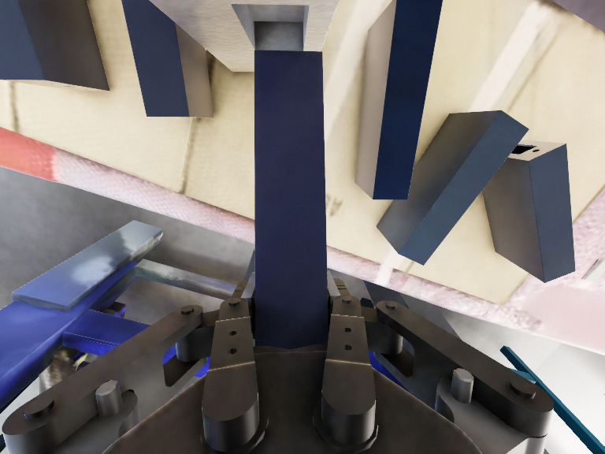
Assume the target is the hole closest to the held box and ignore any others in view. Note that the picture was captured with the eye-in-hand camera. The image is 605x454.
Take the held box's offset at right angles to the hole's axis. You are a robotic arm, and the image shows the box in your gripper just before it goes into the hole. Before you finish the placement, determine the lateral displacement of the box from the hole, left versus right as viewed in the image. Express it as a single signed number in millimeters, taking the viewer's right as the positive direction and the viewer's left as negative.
+7.2 mm
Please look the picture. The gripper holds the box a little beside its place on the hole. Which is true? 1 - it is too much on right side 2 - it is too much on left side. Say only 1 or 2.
1
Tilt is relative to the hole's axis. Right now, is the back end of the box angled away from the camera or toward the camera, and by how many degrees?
Toward the camera, 26 degrees
